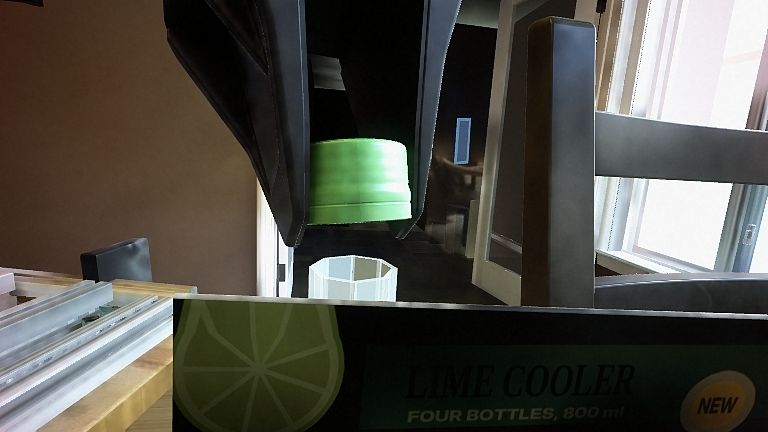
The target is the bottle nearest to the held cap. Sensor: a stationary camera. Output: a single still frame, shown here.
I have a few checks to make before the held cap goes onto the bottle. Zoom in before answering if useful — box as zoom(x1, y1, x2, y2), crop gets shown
zoom(240, 100, 460, 320)
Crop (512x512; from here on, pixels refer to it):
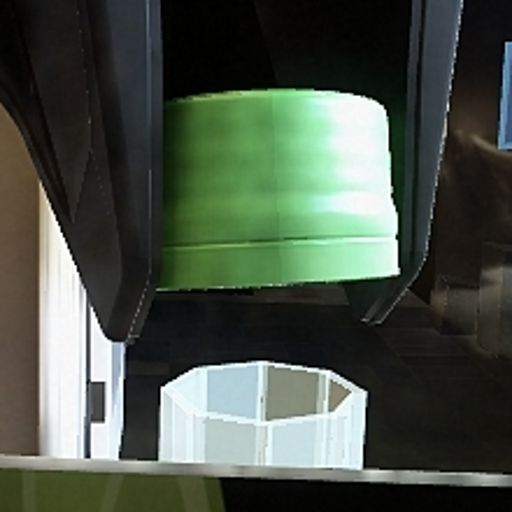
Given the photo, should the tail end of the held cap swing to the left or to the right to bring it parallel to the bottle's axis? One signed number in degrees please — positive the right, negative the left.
5
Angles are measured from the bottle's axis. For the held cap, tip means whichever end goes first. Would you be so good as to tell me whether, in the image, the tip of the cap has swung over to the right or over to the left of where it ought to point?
It has swung 5° over to the right.
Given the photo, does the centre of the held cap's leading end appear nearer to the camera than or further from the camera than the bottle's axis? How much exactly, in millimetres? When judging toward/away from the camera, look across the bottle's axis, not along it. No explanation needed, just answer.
0.2 mm nearer
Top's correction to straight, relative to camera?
9° toward the camera.
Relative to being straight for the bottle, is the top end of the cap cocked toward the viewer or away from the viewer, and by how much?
Away from the viewer, 9°
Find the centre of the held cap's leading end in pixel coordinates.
(268, 281)
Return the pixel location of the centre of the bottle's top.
(265, 390)
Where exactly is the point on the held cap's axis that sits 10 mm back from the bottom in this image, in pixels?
(263, 180)
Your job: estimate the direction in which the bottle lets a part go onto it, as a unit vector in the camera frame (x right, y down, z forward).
[-0.05, 0.98, 0.17]
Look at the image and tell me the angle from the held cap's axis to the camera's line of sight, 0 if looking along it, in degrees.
88
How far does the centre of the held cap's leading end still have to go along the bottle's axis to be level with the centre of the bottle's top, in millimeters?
11.2 mm
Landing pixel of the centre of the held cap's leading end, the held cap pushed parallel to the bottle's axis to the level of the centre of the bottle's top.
(263, 390)
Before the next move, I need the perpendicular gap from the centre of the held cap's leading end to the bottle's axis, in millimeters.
0.2
